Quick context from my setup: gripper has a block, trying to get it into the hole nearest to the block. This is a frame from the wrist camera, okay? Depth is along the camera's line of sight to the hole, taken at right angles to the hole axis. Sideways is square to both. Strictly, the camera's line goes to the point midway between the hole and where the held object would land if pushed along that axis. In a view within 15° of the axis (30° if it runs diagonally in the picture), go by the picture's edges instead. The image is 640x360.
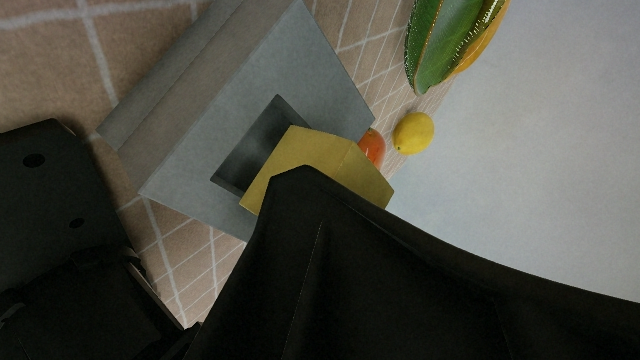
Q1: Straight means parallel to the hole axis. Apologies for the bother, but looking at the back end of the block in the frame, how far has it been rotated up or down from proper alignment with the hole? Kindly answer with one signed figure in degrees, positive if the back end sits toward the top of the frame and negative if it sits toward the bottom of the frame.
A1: +8°
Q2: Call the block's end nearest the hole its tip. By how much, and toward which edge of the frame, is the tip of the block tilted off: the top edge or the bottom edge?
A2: 8° toward the bottom edge
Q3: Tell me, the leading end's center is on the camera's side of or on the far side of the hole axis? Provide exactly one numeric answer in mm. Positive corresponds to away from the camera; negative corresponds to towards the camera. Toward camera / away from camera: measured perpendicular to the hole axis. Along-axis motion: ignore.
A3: 8
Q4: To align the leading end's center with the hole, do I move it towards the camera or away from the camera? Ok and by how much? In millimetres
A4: towards, 8 mm
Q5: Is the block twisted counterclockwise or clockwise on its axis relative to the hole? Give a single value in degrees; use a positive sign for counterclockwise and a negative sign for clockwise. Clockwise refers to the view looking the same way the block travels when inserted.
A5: 0
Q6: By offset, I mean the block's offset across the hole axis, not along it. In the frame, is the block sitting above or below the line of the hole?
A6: Below
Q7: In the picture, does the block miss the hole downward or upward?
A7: It misses downward in the picture.
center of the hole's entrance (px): (278, 162)
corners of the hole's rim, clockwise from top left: (278, 91), (331, 150), (277, 220), (208, 179)
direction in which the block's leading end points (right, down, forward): [-0.69, -0.27, 0.67]
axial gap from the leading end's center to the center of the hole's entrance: 5 mm
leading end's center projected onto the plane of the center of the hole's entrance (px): (285, 178)
